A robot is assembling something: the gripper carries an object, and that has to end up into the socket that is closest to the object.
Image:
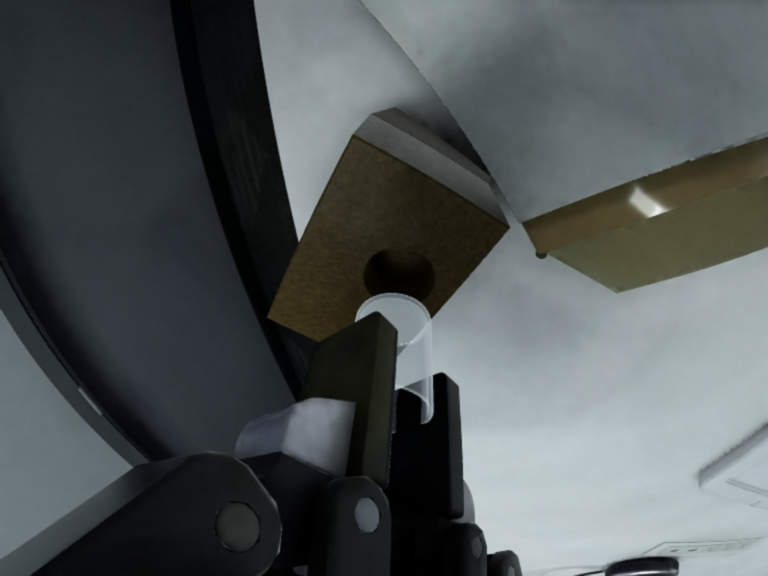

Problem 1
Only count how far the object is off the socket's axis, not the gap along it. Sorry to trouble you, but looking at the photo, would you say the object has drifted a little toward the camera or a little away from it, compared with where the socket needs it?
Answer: toward

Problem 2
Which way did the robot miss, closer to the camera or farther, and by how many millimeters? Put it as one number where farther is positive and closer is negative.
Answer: -2.1 mm

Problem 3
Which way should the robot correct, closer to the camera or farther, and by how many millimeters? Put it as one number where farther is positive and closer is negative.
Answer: +2.1 mm
